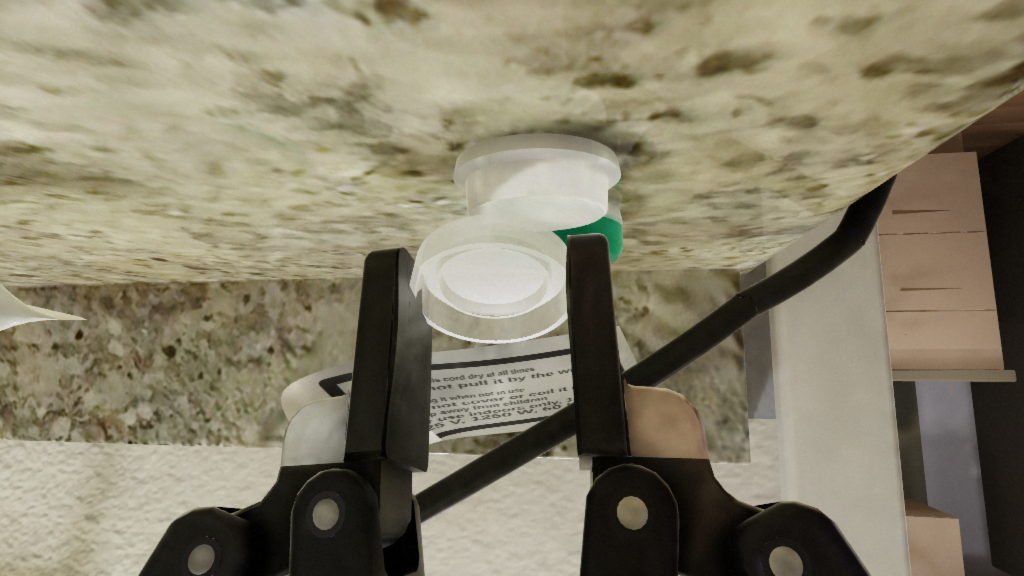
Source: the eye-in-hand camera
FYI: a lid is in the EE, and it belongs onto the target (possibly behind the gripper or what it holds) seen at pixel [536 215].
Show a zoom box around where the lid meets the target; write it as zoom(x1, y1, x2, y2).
zoom(340, 70, 700, 430)
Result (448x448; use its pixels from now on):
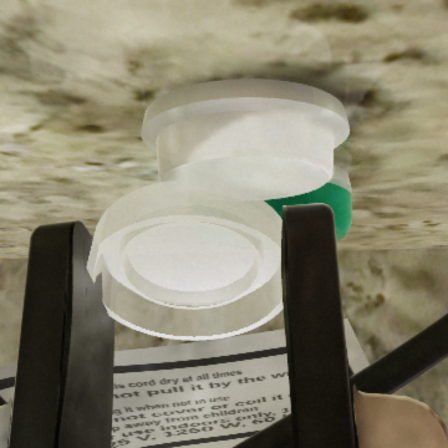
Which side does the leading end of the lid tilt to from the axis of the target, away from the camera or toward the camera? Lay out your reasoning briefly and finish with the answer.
If it were straight, the lid would be seen about 80° from end-on
It's seen about 52° from end-on
Its tail end leans 80 - 52 = 28° toward the camera, so its leading end points away from the camera
Answer: away
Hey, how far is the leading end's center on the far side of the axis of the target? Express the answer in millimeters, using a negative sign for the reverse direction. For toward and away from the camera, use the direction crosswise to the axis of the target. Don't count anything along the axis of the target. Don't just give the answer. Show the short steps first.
Leading end at (191, 248), target at (244, 181)
Gap along the axis ≈ 10.0 mm
Pushed straight on, it lands at (192, 187)
Its miss has a component of 6.1 px away from the camera
Scale that way ≈ 1.75 px/mm
Offset = 6.1 / 1.75 = 3.5 mm
Answer: 3.5
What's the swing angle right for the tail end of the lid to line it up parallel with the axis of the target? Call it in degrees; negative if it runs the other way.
0
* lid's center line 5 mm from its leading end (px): (190, 274)
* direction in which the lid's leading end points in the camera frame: [0.01, -0.81, 0.59]
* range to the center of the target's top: 10.5 cm
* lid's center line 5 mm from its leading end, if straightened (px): (191, 279)
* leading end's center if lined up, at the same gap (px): (245, 244)
